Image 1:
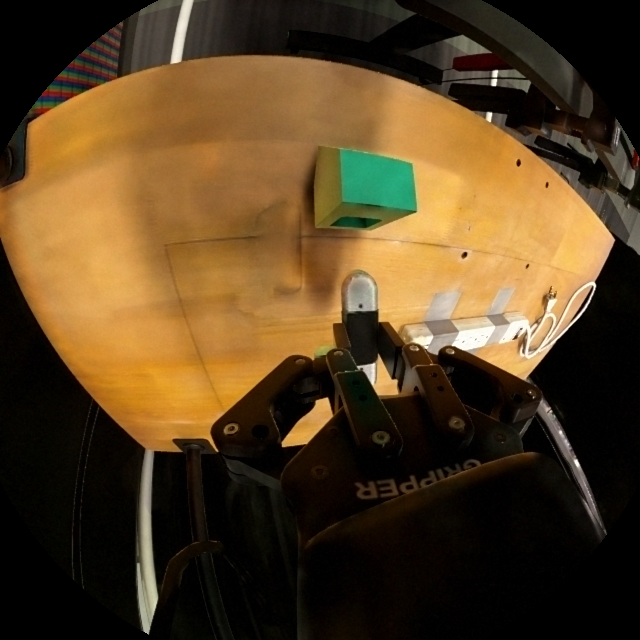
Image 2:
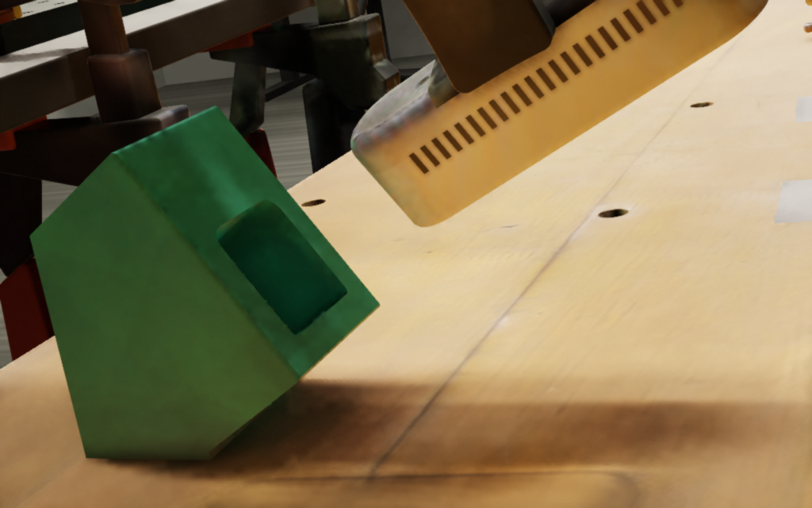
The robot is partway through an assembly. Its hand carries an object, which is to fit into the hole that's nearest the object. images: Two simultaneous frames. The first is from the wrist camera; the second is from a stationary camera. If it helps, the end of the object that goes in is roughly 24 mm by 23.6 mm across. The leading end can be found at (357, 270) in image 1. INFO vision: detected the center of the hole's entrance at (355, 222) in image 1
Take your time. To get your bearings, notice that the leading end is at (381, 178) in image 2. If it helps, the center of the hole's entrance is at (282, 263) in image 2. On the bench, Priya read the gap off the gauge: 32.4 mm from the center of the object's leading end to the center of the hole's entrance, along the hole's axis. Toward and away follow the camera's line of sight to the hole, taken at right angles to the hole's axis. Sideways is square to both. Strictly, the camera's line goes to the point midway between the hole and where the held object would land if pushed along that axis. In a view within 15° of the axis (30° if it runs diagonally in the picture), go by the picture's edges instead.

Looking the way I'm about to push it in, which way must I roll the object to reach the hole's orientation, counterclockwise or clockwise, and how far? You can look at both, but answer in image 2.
Clockwise, 18°.
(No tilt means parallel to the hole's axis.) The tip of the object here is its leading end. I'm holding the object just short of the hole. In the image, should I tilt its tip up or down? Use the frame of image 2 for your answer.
Down
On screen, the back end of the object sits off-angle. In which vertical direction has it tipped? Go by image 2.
Down
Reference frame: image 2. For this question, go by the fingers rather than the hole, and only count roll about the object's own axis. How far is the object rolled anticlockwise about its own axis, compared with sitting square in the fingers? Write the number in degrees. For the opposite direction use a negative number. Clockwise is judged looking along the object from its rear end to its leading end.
6
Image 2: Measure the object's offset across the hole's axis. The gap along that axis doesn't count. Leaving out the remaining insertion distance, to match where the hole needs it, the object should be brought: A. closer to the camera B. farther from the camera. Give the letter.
A
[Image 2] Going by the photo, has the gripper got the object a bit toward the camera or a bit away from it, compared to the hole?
A bit away from the camera, 0.6 mm.
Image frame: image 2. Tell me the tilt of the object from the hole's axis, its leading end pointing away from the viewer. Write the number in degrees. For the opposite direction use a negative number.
-4
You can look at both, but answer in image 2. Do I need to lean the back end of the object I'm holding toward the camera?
Yes.
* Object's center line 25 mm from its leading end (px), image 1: (359, 307)
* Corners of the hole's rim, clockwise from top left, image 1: (328, 226), (342, 216), (384, 219), (366, 228)
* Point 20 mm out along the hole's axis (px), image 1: (356, 252)
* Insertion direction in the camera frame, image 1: [-0.02, -0.99, -0.16]
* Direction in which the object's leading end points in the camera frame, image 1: [-0.07, -0.96, -0.28]
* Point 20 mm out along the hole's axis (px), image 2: (341, 212)
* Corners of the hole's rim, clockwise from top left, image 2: (209, 232), (269, 195), (349, 292), (296, 337)
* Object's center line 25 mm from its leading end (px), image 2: (474, 116)
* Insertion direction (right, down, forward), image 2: [-0.68, 0.55, 0.48]
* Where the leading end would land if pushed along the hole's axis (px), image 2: (283, 262)
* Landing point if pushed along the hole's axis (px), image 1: (356, 222)
